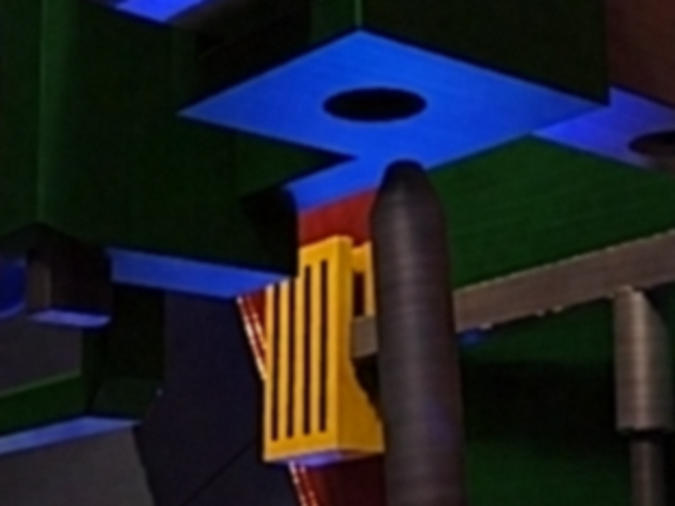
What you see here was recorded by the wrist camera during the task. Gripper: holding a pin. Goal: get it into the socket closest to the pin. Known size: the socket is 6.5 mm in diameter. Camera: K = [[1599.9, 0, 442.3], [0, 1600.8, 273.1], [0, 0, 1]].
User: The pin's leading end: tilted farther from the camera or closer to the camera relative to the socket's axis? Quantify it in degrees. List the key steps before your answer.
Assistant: If it were straight, the pin would be seen about 73° from end-on
It's seen about 72° from end-on
Its back end leans 73 - 72 = 1° closer to the camera, so its leading end points farther from the camera
Final answer: Farther, 1°
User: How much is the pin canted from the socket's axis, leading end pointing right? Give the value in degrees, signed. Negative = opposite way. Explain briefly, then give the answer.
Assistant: Leading end at [403, 163]
20 mm back along its center line: [422, 418]
If it were straight, that would be at [412, 420]
The difference has a component of 9.2 px right
At about 13.39 px/mm, that's 9.2 / 13.39 = 0.7 mm
Its back end leans asin(0.7 / 20) = 2° that way, so its leading end points left
Final answer: -2
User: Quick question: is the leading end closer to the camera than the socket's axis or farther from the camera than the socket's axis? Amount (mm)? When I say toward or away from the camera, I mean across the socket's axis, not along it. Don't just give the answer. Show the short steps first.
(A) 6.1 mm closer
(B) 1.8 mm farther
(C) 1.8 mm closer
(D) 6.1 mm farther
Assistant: Leading end at [403, 163], socket at [374, 102]
Gap along the axis ≈ 7.1 mm
Pushed straight in, it lands at [400, 76]
Its miss has a component of 25.5 px closer to the camera
Scale that way ≈ 4.18 px/mm
Offset = 25.5 / 4.18 = 6.1 mm
Final answer: A
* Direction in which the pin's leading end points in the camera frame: [-0.07, -0.97, 0.24]
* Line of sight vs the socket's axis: 71°
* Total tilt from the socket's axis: 2°
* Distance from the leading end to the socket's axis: 6.5 mm
